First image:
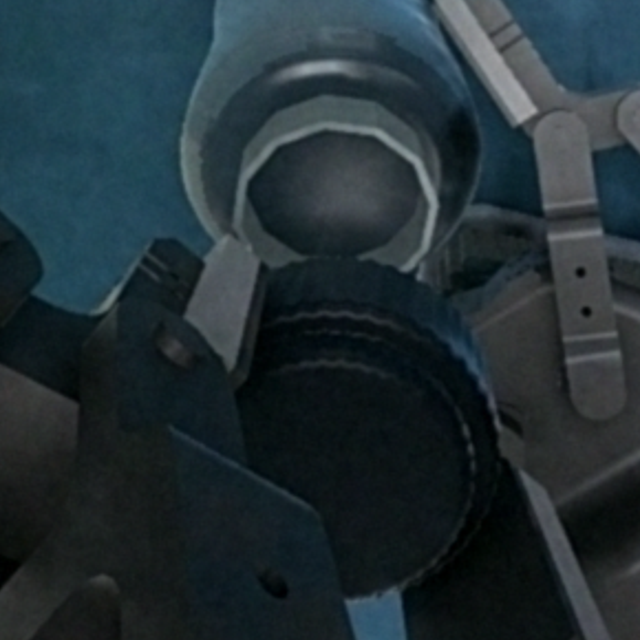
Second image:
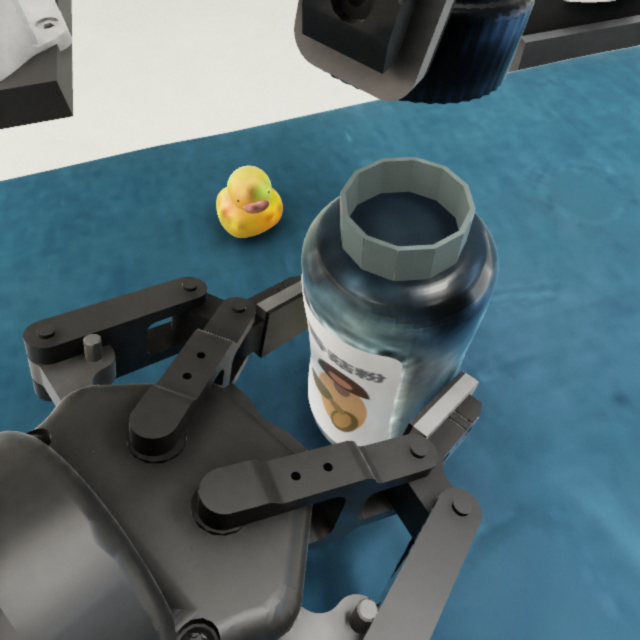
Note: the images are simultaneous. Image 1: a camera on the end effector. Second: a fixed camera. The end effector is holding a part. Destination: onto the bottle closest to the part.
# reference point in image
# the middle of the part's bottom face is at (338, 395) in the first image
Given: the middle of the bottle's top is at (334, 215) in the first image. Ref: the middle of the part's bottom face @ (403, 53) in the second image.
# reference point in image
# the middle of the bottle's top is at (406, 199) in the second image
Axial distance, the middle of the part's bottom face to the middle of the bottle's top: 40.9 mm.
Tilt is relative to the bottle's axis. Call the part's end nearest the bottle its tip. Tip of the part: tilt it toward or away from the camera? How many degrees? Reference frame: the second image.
Away, 8.0°
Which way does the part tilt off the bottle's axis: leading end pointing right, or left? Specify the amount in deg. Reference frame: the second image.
Left, 7.0 degrees
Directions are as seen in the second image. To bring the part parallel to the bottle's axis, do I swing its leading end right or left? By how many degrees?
Right, 7.0 degrees
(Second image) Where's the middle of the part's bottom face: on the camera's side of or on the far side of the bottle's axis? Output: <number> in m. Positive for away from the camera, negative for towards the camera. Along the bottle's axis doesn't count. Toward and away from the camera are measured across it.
-0.002
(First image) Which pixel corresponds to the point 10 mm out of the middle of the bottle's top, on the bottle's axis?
(335, 244)
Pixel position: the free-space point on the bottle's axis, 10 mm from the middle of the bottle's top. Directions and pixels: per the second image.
(411, 170)
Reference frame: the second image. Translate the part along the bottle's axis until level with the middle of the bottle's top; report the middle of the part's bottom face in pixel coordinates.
(387, 203)
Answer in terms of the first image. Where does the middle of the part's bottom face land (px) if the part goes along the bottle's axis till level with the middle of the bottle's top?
(334, 241)
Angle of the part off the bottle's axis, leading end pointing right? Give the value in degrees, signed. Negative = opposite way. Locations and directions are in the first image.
4.6
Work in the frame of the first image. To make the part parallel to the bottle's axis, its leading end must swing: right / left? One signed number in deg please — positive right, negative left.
-4.6
